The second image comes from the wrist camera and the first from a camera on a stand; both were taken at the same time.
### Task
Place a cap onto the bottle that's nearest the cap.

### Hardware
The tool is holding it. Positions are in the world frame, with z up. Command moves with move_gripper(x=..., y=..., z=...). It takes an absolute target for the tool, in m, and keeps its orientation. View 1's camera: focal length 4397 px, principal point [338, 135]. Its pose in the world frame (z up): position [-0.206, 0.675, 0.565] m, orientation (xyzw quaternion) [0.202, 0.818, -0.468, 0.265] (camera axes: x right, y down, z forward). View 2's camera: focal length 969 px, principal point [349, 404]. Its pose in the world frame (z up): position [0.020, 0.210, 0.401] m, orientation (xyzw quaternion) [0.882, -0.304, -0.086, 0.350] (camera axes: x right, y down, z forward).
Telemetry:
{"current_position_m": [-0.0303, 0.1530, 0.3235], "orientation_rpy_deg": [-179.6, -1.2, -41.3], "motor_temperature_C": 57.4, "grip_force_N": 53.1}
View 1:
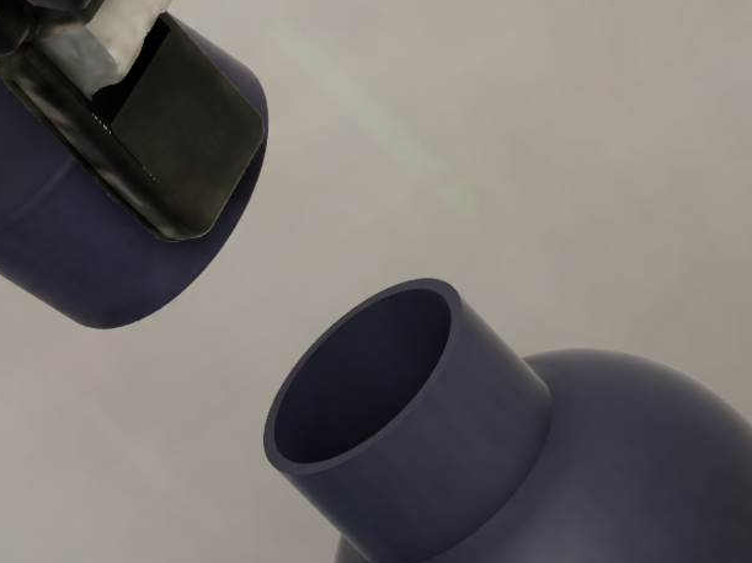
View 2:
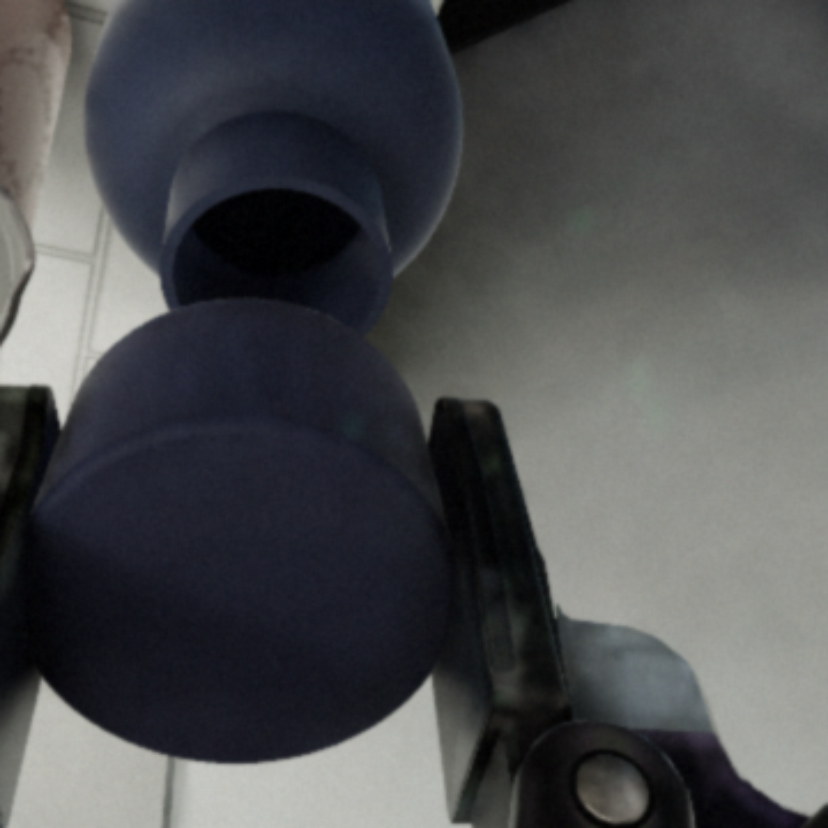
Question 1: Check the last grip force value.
53.1 N

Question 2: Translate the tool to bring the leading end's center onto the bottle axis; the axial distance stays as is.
move_gripper(x=-0.0306, y=0.1467, z=0.3235)
